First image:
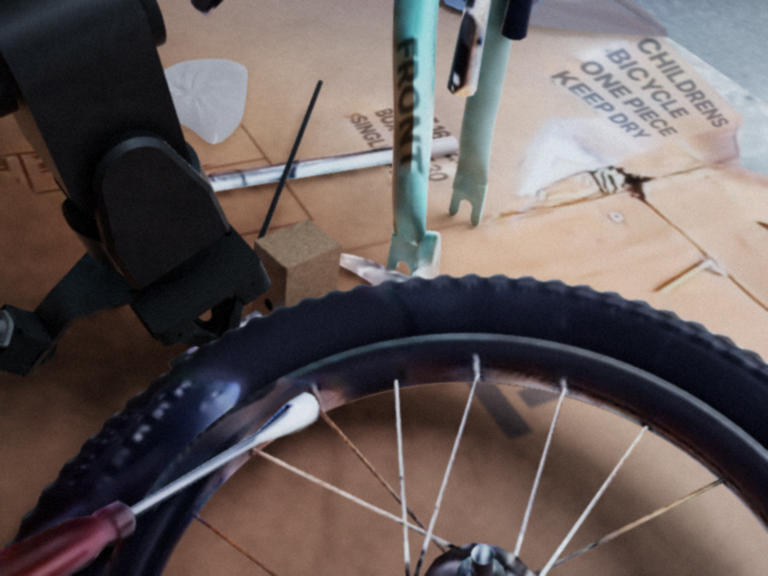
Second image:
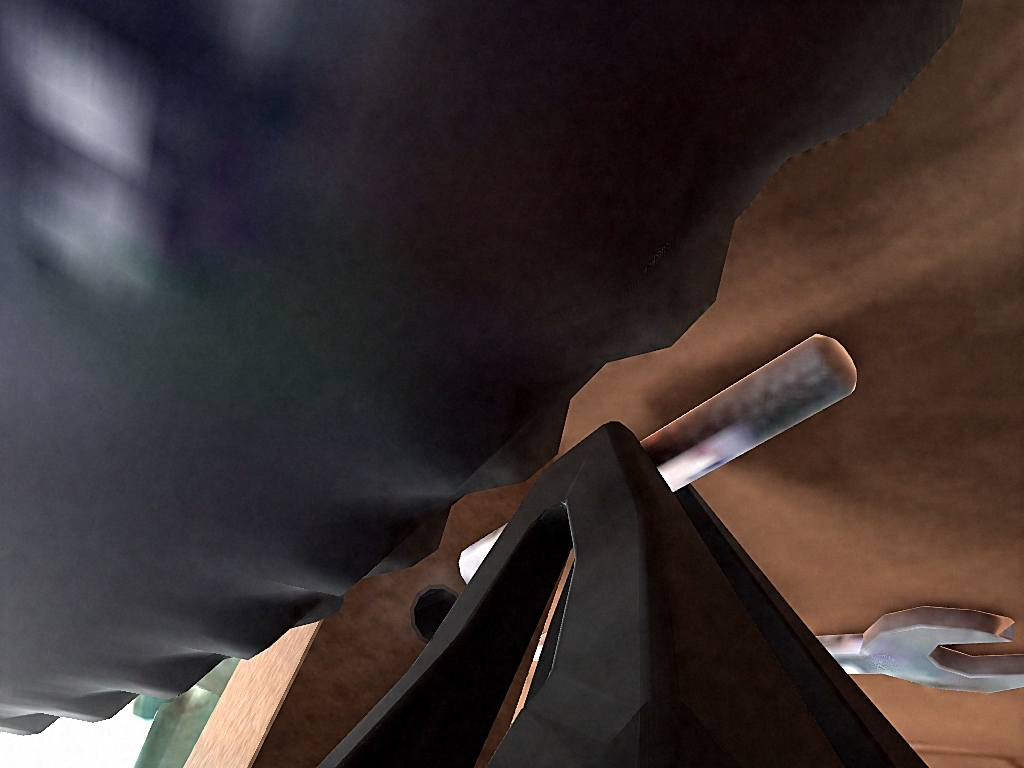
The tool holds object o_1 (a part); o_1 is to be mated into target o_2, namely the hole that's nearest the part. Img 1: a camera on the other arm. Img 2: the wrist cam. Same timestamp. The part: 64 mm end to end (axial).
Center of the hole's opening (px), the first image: (268, 304)
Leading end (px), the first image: (260, 315)
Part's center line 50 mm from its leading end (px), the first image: (190, 355)
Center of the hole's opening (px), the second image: (438, 615)
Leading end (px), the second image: (474, 572)
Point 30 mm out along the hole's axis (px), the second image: (543, 576)
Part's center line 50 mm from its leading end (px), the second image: (739, 418)
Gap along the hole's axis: 5.5 mm
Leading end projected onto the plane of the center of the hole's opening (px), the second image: (458, 579)
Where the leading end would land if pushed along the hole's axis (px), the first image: (267, 311)

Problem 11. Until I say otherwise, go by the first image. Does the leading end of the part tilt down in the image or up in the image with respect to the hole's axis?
Up

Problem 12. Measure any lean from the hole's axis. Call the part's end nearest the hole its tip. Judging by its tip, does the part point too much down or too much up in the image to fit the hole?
up

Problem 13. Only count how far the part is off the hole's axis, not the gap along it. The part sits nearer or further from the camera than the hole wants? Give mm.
Further, 5.2 mm.

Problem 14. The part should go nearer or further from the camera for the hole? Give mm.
Nearer, 5.2 mm.

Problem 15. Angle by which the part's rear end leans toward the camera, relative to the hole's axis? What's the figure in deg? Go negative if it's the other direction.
-14
